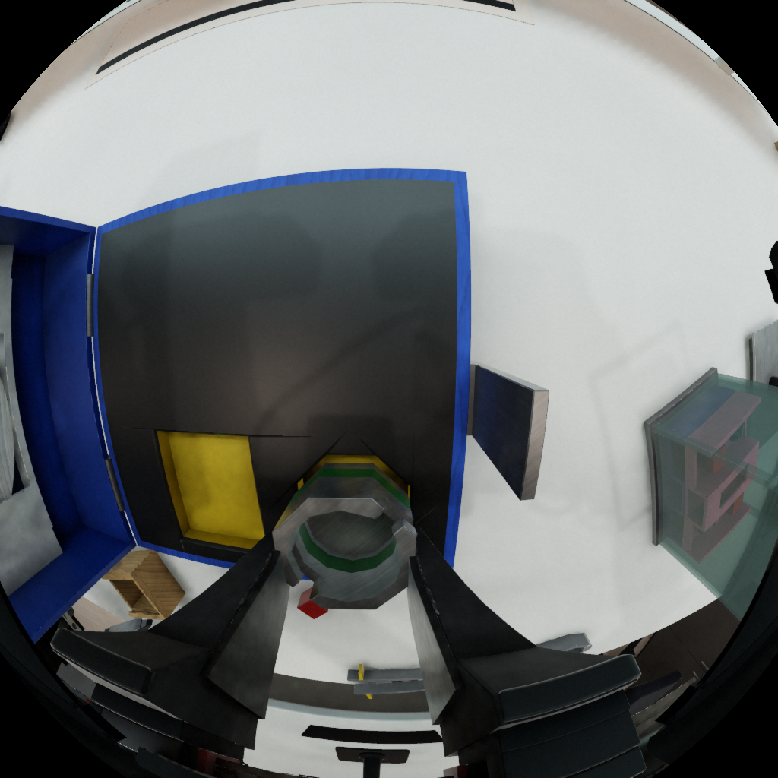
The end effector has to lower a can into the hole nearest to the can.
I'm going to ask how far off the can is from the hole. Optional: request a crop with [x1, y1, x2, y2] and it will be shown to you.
[250, 380, 450, 580]
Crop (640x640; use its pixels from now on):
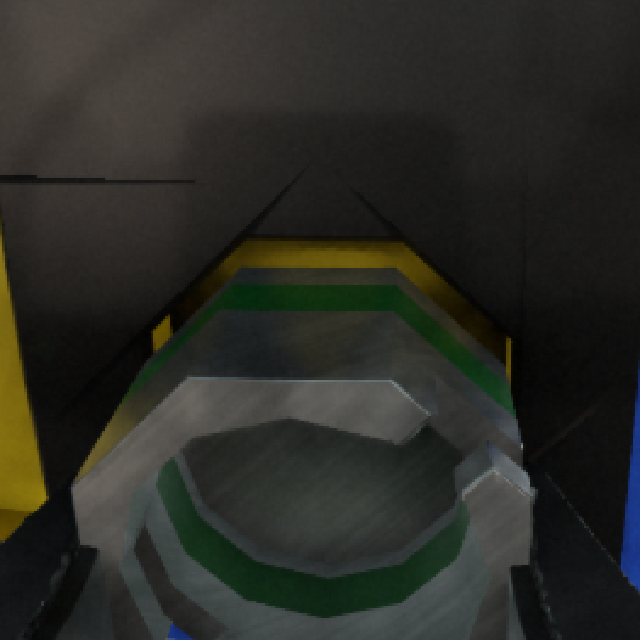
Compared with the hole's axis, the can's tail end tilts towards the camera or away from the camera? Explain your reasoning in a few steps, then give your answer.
If it were straight, the can would be seen about 33° from end-on
It's seen about 28° from end-on
Its tail end leans 33 - 28 = 5° towards the camera, so its leading end points away from the camera
So: towards
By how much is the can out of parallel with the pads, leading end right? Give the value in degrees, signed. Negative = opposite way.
0
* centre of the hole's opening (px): (327, 409)
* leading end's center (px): (325, 432)
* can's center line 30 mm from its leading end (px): (301, 579)
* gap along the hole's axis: 5.0 mm
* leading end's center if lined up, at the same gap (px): (323, 431)
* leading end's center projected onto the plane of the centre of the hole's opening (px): (330, 410)
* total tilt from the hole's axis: 6°
